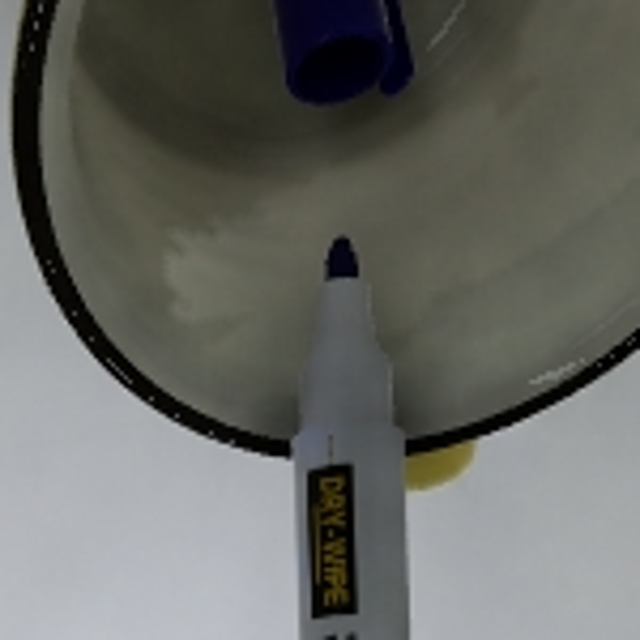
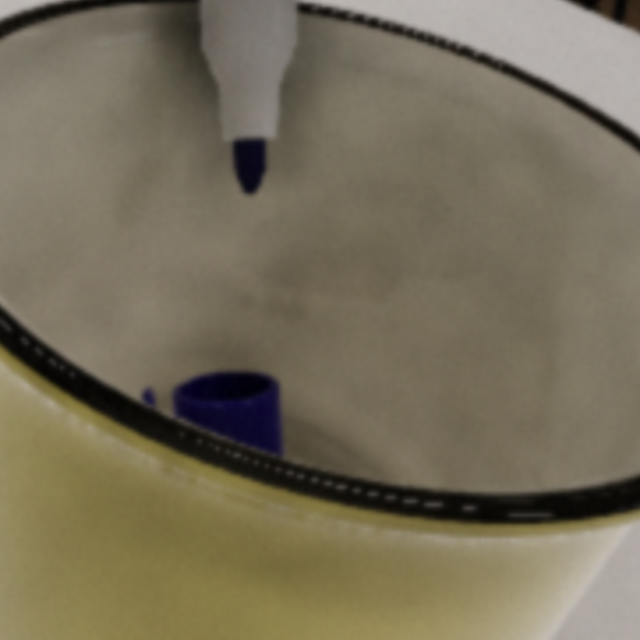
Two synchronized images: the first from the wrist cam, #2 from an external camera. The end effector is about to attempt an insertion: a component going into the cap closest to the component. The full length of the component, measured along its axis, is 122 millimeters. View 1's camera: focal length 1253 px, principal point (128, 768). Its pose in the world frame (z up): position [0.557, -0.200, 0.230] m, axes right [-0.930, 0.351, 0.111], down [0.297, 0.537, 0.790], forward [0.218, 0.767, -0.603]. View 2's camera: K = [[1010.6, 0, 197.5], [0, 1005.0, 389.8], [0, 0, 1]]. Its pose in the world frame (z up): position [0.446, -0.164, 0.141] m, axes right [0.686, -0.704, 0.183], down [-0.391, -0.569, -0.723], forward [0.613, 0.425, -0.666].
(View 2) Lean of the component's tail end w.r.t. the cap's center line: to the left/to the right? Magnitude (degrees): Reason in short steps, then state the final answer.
Leading end at (250, 195)
20 mm back along its center line: (248, 42)
If it were straight, that would be at (238, 41)
The difference has a component of 10.1 px to the right
At about 7.65 px/mm, that's 10.1 / 7.65 = 1.3 mm
Its tail end leans asin(1.3 / 20) = 4° that way, so its leading end points to the left
=> right, 4°
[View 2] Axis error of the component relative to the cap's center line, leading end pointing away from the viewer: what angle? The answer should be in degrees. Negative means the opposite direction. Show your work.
If it were straight, the component would be seen about 83° from end-on
It's seen about 91° from end-on
Its tail end leans 91 - 83 = 8° away from the viewer, so its leading end points toward the viewer
=> -8
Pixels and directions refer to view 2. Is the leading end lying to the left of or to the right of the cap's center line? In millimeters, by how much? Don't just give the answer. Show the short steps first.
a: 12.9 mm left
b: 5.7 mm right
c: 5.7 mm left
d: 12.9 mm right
Leading end at (250, 195), cap at (225, 386)
Gap along the axis ≈ 26.9 mm
Pushed straight in, it lands at (264, 382)
Its miss has a component of 39.4 px to the right
Scale that way ≈ 6.95 px/mm
Offset = 39.4 / 6.95 = 5.7 mm
=> b
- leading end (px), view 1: (340, 236)
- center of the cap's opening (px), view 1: (339, 69)
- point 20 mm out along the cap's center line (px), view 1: (364, 196)
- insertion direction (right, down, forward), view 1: [-0.15, -0.98, 0.14]
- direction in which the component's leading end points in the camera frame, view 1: [-0.02, -1.00, 0.06]
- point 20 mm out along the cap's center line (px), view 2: (213, 250)
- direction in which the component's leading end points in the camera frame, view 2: [0.02, 0.98, 0.18]
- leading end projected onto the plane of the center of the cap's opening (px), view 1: (307, 61)
